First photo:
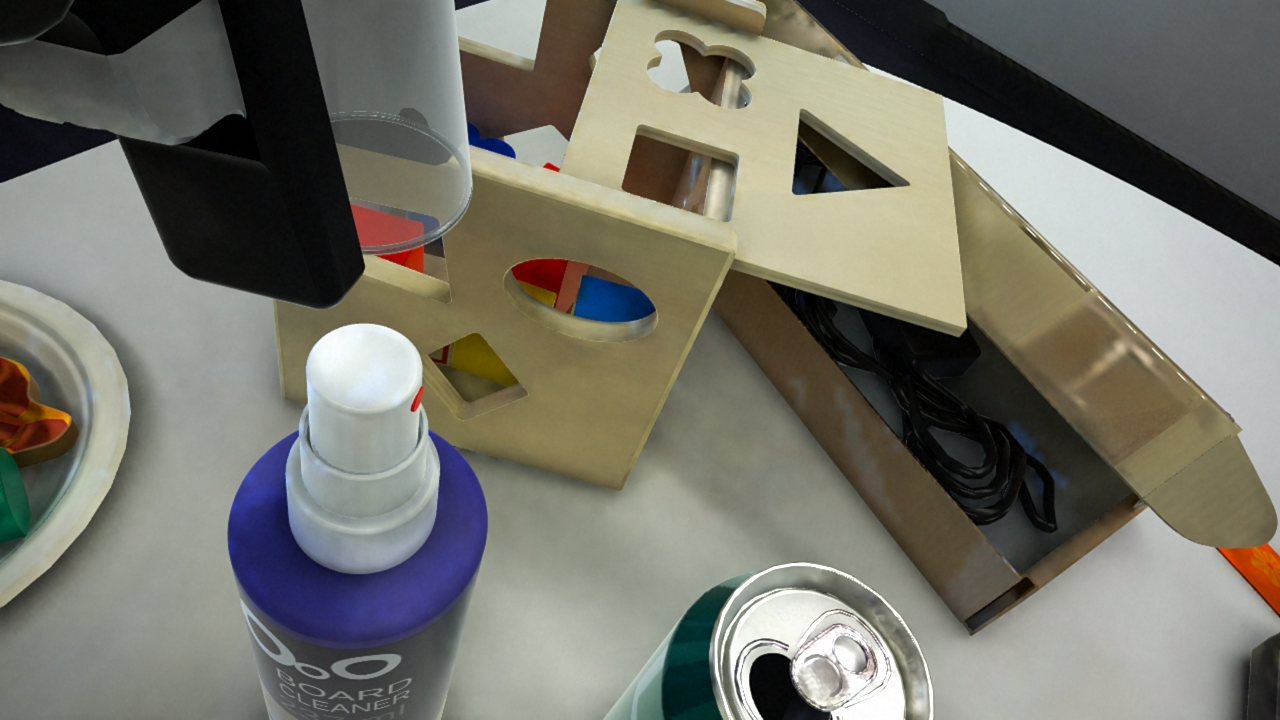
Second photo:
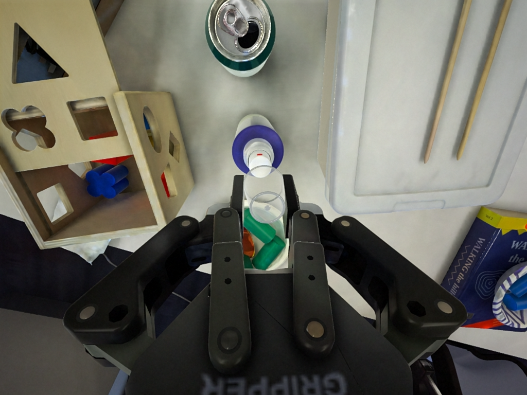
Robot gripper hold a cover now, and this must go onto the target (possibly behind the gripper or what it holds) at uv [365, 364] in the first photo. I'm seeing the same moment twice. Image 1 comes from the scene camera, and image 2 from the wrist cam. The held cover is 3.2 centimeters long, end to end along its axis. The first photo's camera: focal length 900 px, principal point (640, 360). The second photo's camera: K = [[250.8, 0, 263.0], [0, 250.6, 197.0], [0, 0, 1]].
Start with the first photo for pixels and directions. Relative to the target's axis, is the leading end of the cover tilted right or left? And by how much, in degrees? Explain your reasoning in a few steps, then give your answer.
Leading end at (366, 181)
20 mm back along its center line: (358, 39)
If it were straight, that would be at (369, 42)
The difference has a component of 11.4 px left
At about 9.81 px/mm, that's 11.4 / 9.81 = 1.2 mm
Its tail end leans asin(1.2 / 20) = 3° that way, so its leading end points right
=> 3 deg right
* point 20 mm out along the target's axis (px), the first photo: (367, 280)
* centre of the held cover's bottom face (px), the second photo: (263, 184)
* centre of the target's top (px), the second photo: (260, 167)
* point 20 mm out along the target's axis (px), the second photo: (261, 175)
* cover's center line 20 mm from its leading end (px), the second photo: (266, 198)
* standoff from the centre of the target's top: 38.6 mm
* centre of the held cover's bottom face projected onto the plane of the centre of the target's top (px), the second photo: (260, 167)
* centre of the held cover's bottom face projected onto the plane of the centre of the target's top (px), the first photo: (363, 365)
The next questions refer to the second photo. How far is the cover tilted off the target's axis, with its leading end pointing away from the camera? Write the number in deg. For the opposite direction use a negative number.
-4
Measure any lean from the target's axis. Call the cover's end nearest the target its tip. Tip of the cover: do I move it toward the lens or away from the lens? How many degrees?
Away from the lens, 4°
